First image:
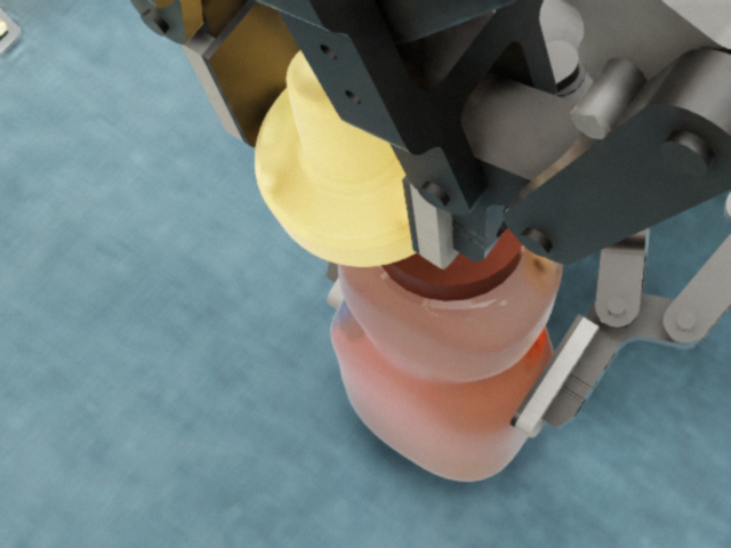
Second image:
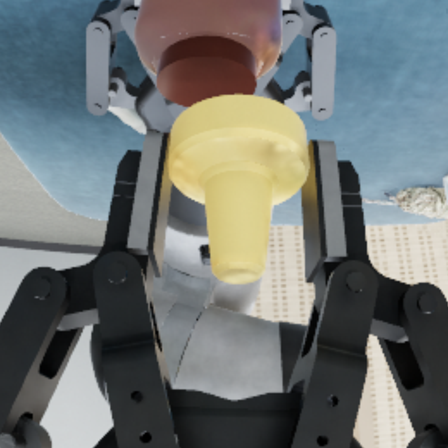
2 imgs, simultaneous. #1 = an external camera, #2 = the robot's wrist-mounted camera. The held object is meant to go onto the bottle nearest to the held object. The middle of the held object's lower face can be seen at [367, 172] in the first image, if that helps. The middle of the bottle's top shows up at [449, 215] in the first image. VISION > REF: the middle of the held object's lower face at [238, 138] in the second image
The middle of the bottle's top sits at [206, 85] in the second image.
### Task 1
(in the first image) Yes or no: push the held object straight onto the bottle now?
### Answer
No. Swing the held object's rear end 5° right and 9° away from the camera, pivoting on its leading end. Move the held object 1.8 cm right and 0.6 cm away from the camera. Then push it straight on.
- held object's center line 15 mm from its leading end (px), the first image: [357, 141]
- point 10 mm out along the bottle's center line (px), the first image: [451, 193]
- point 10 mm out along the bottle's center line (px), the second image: [205, 109]
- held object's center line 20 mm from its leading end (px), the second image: [238, 195]
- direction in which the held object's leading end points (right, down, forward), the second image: [0.00, -0.78, 0.63]
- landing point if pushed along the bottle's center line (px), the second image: [239, 62]
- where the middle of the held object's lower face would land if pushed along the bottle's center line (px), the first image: [372, 239]
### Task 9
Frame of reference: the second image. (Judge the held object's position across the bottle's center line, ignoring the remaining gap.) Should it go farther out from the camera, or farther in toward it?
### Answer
Farther out from the camera, 15 mm.
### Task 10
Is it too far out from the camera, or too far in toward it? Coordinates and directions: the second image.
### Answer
Too far in toward the camera, 15 mm.
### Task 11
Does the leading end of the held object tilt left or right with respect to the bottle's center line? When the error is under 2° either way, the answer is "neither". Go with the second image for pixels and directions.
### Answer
neither
